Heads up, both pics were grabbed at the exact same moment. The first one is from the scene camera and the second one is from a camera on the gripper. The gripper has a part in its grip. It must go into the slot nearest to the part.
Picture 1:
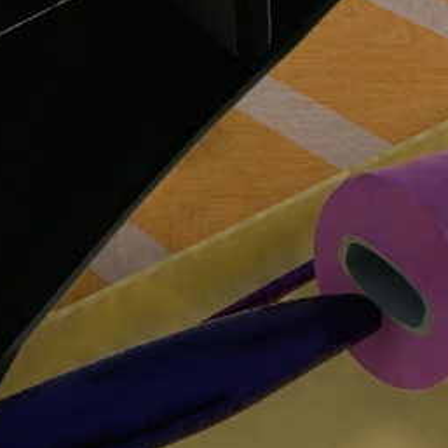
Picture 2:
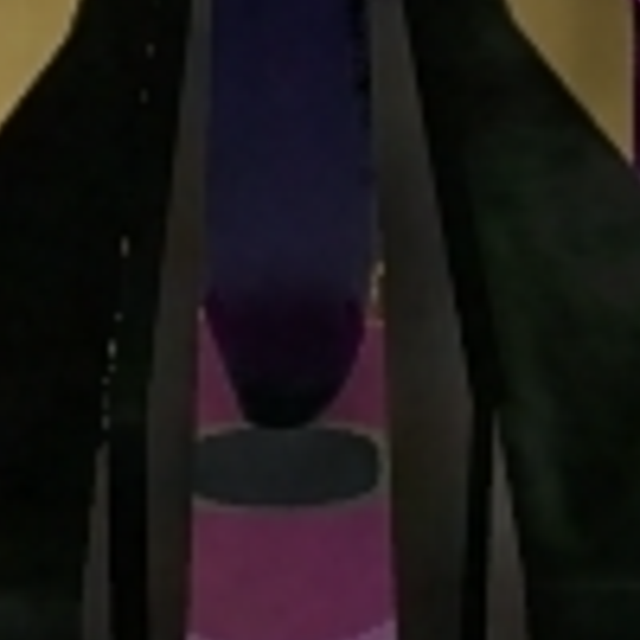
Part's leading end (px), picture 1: [376, 307]
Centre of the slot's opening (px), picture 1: [384, 284]
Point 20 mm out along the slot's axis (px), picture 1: [288, 319]
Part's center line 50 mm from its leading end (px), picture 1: [106, 410]
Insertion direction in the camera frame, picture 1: [0.77, -0.25, 0.58]
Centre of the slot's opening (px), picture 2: [281, 466]
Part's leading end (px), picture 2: [281, 419]
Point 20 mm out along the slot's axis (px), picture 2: [273, 378]
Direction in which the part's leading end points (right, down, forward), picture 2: [-0.01, 0.61, 0.79]
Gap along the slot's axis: 0 mm
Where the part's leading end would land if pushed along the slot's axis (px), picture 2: [281, 420]
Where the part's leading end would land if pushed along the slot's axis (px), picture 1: [378, 307]

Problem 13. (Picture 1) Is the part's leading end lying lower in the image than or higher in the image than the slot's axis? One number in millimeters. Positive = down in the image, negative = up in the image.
3

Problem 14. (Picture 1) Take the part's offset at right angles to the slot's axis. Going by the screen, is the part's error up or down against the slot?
The error is down on the screen.

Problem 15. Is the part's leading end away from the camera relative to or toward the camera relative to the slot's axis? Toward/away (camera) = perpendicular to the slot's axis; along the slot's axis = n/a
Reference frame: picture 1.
Away

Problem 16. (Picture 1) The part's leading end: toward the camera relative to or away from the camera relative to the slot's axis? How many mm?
Away, 4 mm

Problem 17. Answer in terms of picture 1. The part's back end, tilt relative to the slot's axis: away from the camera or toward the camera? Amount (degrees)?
Away, 3 degrees

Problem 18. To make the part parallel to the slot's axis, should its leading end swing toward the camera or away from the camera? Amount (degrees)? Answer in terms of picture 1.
Away, 3 degrees

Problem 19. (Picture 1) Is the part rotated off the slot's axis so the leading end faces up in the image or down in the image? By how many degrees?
0 degrees

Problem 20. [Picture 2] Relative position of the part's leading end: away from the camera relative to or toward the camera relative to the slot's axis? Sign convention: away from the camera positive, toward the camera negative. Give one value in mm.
5

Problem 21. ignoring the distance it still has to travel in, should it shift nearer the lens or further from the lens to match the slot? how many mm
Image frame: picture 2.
nearer the lens, 5 mm
